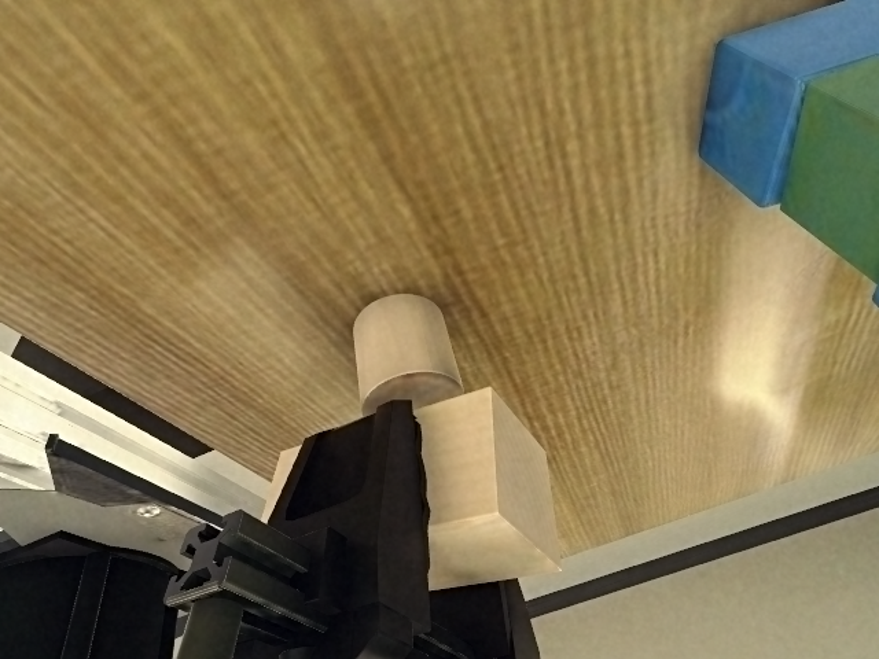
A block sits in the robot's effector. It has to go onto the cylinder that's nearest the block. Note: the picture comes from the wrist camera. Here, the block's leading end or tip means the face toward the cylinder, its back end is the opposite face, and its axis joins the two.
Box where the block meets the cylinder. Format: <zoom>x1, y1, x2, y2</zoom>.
<zoom>170, 209, 620, 659</zoom>
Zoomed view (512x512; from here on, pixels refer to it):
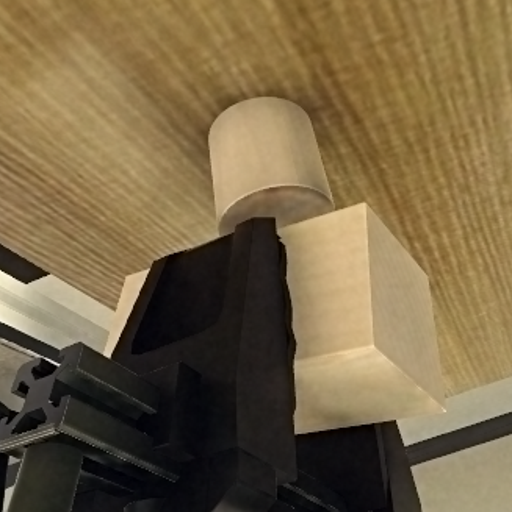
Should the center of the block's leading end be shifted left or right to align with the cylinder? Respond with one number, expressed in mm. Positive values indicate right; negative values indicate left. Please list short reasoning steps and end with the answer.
Leading end at [273, 275], cylinder at [277, 224]
Gap along the axis ≈ 14.0 mm
Pushed straight on, it lands at [264, 224]
Its miss has a component of 13.1 px left
Scale that way ≈ 4.15 px/mm
Offset = 13.1 / 4.15 = 3.2 mm
Answer: 3.2
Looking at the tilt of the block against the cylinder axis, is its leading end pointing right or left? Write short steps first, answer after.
Leading end at [273, 275]
10 mm back along its center line: [269, 316]
If it were straight, that would be at [280, 316]
The difference has a component of 11.2 px left
At about 4.74 px/mm, that's 11.2 / 4.74 = 2.4 mm
Its back end leans asin(2.4 / 10) = 14° that way, so its leading end points right
Answer: Right
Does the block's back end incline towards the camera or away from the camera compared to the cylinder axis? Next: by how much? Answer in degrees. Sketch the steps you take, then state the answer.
Leading end at [273, 275]
10 mm back along its center line: [269, 316]
If it were straight, that would be at [280, 316]
The difference has a component of 0.8 px towards the camera
At about 2.18 px/mm, that's 0.8 / 2.18 = 0.4 mm
Its back end leans asin(0.4 / 10) = 2° that way, so its leading end points away from the camera
Answer: Towards, 2°
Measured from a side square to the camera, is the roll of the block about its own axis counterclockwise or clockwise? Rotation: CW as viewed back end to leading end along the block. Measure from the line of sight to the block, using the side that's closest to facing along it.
Counterclockwise
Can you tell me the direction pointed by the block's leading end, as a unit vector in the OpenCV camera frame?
[0.05, -0.71, 0.71]
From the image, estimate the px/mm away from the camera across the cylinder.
2.4
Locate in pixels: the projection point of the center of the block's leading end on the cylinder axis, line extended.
[287, 274]
